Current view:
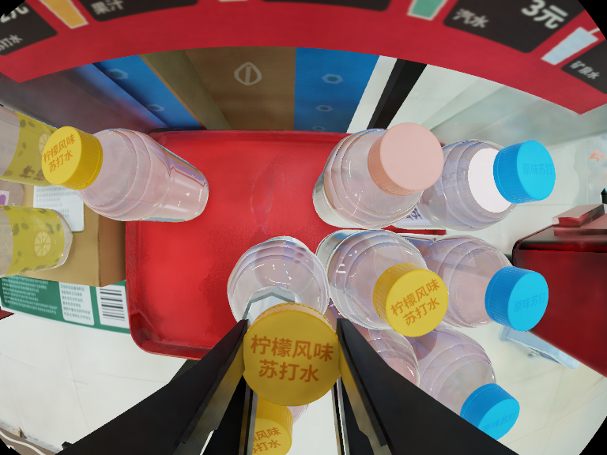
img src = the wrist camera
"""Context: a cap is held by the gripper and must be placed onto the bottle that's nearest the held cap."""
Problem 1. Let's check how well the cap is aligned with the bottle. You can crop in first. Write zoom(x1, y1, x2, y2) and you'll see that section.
zoom(210, 255, 410, 455)
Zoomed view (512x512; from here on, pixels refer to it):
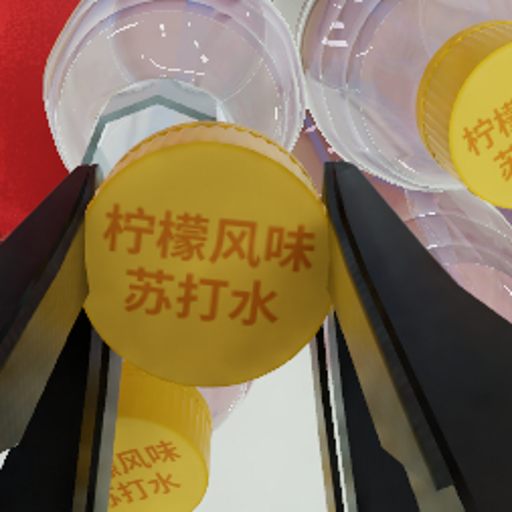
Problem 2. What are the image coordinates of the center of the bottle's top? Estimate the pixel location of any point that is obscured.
[159, 173]
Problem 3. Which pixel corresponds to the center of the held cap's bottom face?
[208, 234]
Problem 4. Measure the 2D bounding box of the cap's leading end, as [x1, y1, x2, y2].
[93, 120, 324, 340]
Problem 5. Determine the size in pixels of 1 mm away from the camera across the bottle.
5.9
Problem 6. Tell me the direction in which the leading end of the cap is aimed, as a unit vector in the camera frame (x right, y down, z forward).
[-0.02, 0.16, 0.99]
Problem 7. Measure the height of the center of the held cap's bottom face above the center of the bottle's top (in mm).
20
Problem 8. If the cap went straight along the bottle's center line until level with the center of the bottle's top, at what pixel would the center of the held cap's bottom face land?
[208, 187]
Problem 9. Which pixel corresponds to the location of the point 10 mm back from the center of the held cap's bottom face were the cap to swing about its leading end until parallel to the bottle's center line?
[208, 264]
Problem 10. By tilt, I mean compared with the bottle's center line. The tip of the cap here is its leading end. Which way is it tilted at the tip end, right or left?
right
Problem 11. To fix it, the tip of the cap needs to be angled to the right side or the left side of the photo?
It needs to be angled to the left side.
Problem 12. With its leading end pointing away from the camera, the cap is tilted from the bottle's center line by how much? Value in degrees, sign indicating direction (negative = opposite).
9
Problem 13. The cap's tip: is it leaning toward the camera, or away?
away
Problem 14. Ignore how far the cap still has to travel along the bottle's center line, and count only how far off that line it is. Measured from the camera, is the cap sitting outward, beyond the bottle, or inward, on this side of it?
Outward
